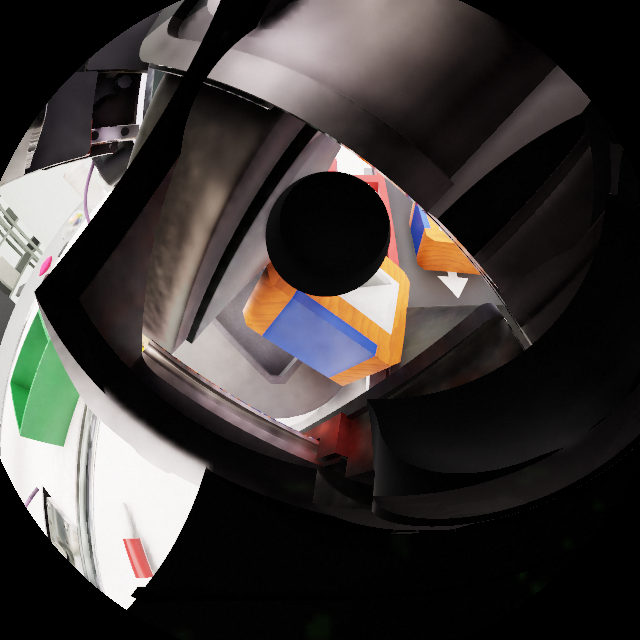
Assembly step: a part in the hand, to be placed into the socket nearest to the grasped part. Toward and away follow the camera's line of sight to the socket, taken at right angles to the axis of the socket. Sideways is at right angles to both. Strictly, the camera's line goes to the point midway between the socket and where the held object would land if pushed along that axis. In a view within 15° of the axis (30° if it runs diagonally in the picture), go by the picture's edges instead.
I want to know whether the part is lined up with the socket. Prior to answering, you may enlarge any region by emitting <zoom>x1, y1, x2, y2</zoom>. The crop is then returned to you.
<zoom>170, 190, 430, 450</zoom>
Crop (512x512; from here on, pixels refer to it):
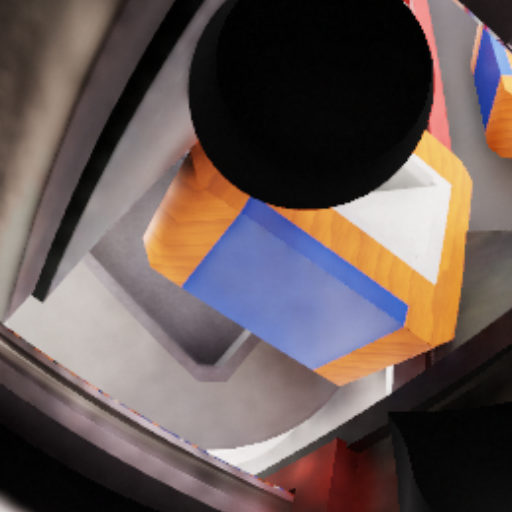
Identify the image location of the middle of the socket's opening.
[199, 230]
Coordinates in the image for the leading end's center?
[293, 236]
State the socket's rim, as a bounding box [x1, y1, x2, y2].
[49, 122, 321, 378]
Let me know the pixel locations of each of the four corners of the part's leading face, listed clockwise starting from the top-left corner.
[244, 108], [402, 225], [354, 395], [131, 254]
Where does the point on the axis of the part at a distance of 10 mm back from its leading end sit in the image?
[313, 217]
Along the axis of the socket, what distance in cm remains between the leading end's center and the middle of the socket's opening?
2.43 cm
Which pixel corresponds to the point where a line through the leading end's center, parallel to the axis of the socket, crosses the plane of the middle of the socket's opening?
[251, 275]
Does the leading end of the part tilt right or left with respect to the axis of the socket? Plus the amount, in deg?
0°
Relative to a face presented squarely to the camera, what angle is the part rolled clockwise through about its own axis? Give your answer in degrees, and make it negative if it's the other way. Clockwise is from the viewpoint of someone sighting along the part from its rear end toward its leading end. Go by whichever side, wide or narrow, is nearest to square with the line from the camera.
-16
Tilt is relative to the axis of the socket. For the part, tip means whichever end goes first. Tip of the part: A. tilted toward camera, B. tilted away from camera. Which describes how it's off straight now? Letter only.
B
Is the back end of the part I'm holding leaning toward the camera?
Yes.
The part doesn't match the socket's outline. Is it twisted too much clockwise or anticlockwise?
anticlockwise
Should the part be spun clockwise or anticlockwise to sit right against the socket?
clockwise
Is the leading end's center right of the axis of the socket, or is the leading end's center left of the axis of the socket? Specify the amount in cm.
right, 2.05 cm
